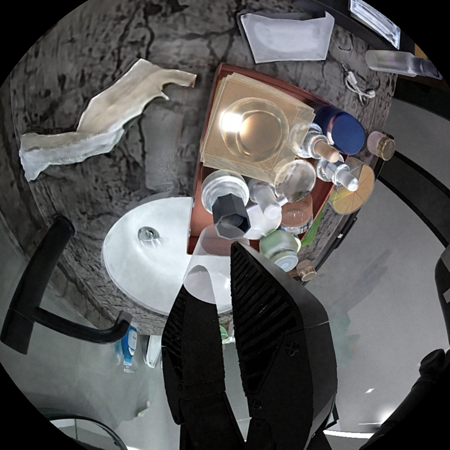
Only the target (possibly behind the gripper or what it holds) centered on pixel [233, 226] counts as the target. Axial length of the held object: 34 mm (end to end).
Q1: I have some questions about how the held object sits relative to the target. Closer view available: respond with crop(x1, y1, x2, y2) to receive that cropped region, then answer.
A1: crop(170, 210, 290, 330)
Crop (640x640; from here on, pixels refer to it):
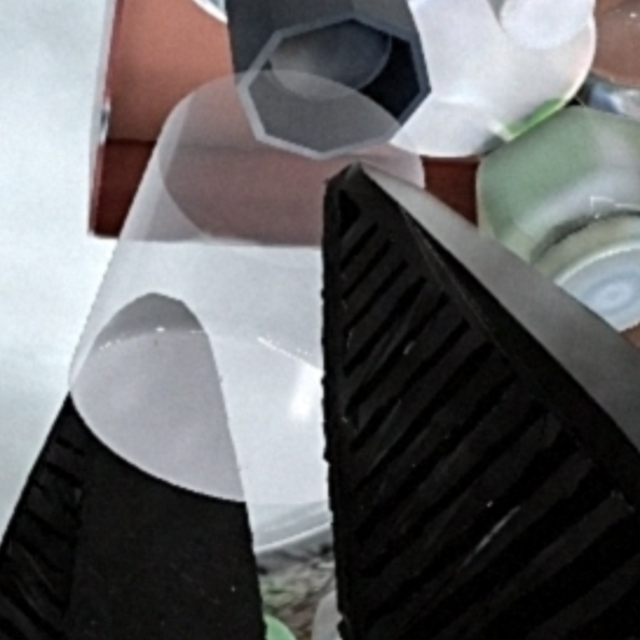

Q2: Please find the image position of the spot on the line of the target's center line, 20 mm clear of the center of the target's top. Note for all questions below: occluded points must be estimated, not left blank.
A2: (364, 205)

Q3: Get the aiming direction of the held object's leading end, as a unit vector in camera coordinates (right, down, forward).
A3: [0.16, -0.61, 0.78]

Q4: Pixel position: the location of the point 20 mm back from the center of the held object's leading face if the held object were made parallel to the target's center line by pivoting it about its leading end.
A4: (314, 319)

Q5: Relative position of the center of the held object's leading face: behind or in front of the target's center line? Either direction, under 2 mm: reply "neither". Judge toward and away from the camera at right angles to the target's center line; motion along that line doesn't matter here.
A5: In front

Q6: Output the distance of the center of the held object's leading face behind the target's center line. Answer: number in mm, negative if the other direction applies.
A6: -3

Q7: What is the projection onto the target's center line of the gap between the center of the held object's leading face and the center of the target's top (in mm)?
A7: 16

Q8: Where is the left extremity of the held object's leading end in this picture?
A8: (162, 179)

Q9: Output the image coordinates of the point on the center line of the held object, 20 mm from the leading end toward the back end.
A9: (256, 312)

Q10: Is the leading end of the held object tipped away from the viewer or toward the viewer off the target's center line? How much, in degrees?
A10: 6 deg away

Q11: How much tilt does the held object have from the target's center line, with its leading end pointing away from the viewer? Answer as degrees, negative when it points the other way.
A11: 6

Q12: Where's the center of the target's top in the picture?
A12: (336, 89)

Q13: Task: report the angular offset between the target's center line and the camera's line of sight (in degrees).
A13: 43

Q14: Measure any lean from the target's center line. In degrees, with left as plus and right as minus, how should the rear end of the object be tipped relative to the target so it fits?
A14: -16°

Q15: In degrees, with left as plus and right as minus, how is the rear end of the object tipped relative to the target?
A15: +16°

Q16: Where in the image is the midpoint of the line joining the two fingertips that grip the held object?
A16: (257, 241)

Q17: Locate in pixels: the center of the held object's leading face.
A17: (289, 177)

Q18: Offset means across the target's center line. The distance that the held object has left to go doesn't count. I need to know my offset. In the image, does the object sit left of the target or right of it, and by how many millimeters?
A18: Left of it, 8 mm

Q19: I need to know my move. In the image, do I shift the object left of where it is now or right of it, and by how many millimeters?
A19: Right of it, 8 mm

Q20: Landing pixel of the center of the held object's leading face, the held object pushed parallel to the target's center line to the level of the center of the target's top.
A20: (272, 87)

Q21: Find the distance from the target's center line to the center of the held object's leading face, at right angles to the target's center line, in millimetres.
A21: 8
